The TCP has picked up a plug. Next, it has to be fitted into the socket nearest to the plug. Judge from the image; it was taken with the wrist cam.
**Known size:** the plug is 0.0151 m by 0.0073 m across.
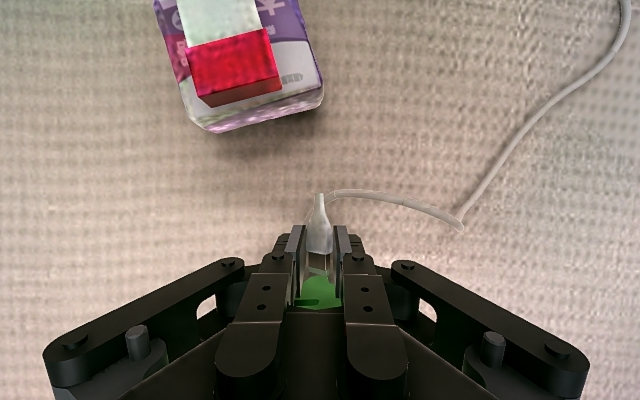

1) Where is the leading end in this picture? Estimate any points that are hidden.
(319, 273)

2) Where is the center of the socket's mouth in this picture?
(304, 302)

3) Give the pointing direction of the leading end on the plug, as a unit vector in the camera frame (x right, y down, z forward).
[0.00, 1.00, 0.08]

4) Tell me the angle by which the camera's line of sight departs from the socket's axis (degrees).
67.1

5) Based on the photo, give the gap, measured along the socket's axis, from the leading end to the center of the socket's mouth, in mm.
15

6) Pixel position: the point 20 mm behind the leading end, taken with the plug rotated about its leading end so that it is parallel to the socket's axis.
(315, 237)

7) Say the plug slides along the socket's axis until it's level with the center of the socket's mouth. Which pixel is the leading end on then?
(322, 299)

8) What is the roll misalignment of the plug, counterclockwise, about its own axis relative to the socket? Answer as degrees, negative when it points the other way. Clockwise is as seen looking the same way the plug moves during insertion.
-28.6

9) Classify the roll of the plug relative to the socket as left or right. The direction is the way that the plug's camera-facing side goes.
left

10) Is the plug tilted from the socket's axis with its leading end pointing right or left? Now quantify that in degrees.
5.9° left

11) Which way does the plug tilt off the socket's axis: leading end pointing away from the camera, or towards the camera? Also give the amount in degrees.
1.2° away

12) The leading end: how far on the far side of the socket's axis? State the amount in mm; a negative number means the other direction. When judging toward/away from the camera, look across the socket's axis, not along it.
1
